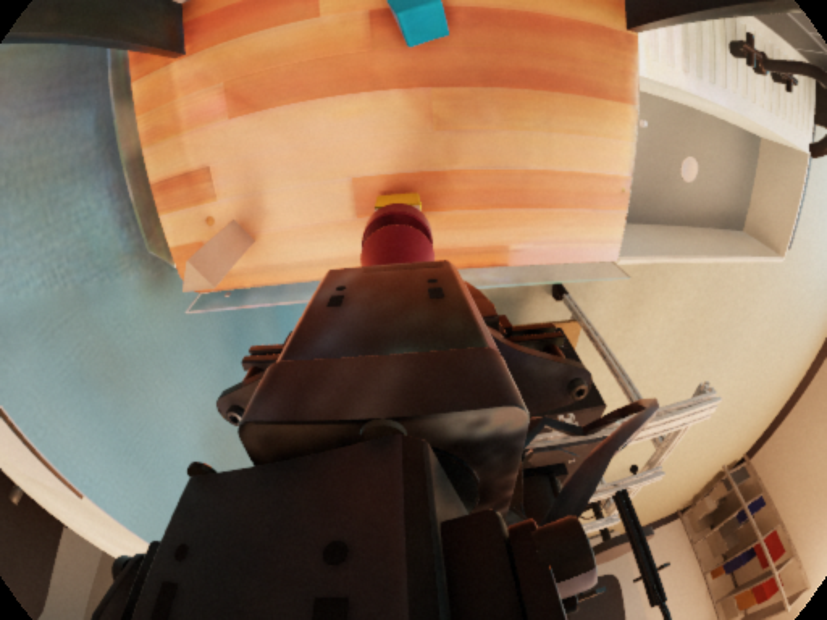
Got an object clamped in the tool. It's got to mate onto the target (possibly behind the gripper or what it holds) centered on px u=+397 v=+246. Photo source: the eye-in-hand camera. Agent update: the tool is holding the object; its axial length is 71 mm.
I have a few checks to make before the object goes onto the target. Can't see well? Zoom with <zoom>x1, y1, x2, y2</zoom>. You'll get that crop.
<zoom>280, 190, 450, 360</zoom>
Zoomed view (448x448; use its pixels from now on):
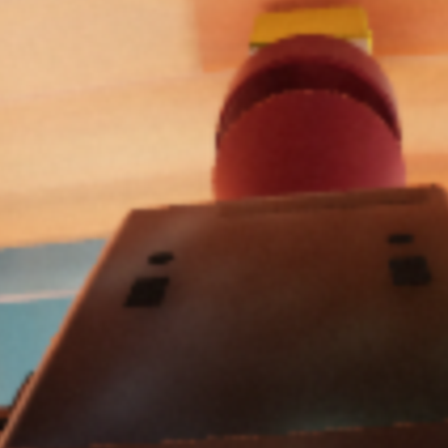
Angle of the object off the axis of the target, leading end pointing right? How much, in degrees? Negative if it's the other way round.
-1
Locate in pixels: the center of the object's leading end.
(309, 181)
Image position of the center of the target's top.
(308, 147)
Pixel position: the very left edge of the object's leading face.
(212, 182)
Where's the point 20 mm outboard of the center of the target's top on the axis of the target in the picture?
(308, 187)
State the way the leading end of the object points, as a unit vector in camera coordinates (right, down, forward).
[-0.05, -0.53, 0.85]
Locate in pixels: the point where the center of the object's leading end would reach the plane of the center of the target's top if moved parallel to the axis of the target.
(309, 148)
